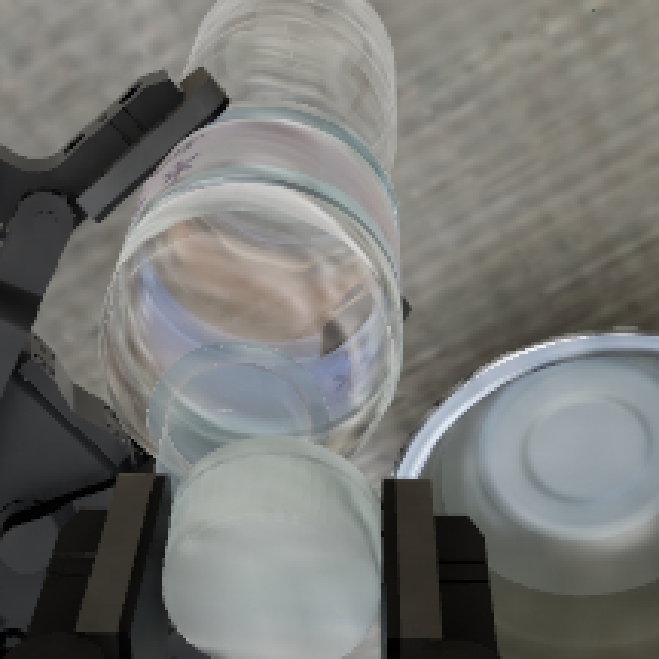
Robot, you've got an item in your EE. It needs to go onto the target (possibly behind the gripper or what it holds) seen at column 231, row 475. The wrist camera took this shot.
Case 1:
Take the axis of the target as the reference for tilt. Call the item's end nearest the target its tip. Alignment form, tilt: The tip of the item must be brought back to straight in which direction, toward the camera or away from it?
The tip must be brought back 5.0° away from the camera.
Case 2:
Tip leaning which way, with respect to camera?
Toward the camera.
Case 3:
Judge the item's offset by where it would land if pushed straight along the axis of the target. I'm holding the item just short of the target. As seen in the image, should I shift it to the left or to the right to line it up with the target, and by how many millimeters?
To the left, 8 mm
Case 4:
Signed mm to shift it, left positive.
8 mm
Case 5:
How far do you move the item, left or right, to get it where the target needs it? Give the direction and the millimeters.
8 mm left
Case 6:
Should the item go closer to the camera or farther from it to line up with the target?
Farther
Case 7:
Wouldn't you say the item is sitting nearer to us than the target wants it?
Yes
